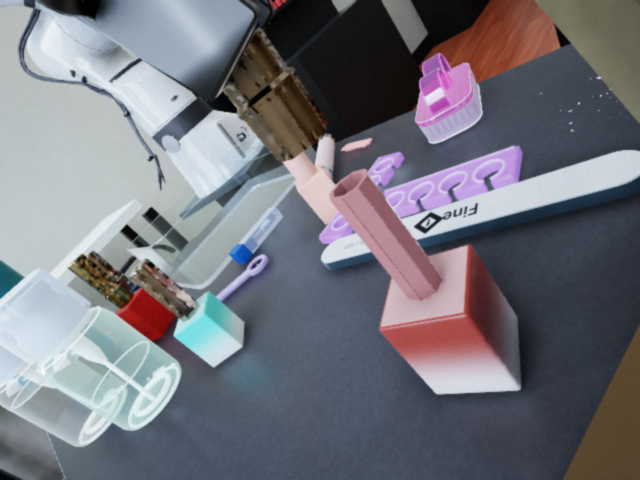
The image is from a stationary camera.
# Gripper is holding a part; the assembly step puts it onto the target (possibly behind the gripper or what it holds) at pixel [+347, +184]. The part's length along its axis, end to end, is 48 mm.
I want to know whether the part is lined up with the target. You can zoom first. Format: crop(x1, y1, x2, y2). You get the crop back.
crop(170, 30, 380, 240)
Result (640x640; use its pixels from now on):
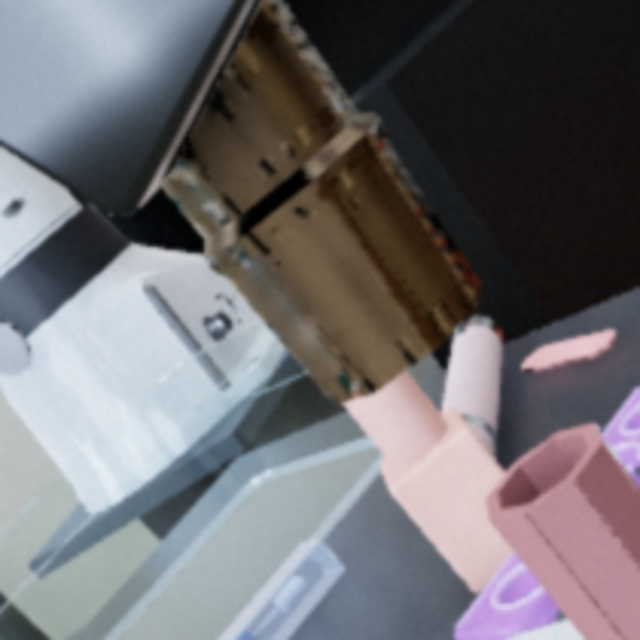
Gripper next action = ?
Move the part 0.26 cm right and 0.11 cm towards the camera. Then guide it straight on.
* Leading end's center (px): (407, 343)
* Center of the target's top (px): (542, 471)
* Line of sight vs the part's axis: 77.5 degrees
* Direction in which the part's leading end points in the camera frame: [0.58, 0.70, 0.42]
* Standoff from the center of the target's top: 1.68 cm
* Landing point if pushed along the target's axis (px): (517, 485)
